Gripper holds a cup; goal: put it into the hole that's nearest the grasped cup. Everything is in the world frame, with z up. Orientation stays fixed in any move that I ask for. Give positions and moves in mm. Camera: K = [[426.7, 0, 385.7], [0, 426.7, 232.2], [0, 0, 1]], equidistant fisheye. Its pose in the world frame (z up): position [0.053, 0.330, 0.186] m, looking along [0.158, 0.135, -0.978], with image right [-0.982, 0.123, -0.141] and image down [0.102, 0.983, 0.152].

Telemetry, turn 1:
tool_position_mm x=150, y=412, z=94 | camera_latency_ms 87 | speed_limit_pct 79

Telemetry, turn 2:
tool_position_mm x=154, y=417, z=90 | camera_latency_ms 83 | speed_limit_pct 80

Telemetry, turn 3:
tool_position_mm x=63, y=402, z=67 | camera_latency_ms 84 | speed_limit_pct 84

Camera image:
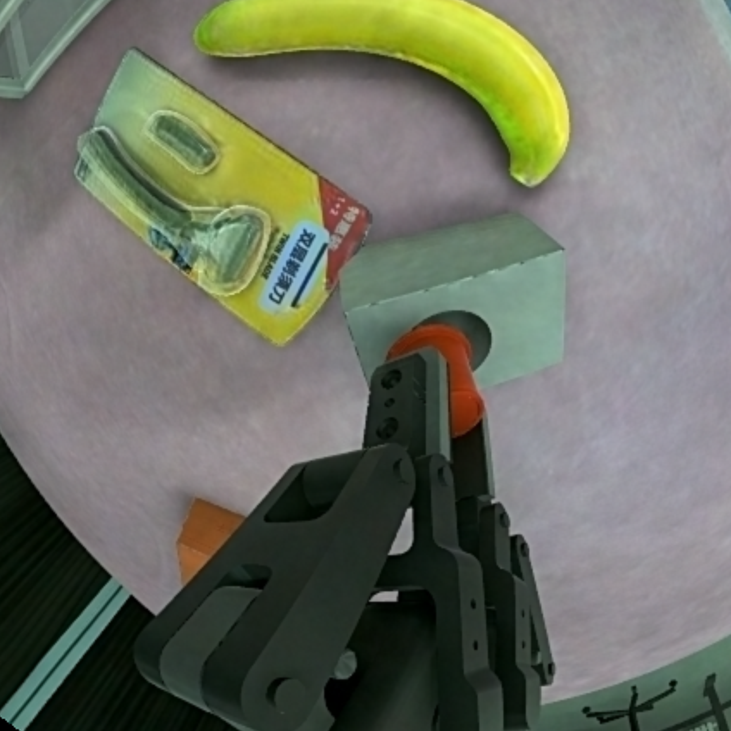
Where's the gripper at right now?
x=63, y=402, z=67
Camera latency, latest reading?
84 ms
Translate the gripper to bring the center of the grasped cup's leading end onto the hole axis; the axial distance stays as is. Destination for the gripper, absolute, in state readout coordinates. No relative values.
x=55, y=402, z=65
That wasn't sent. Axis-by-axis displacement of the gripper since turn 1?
x=-87, y=-10, z=-27
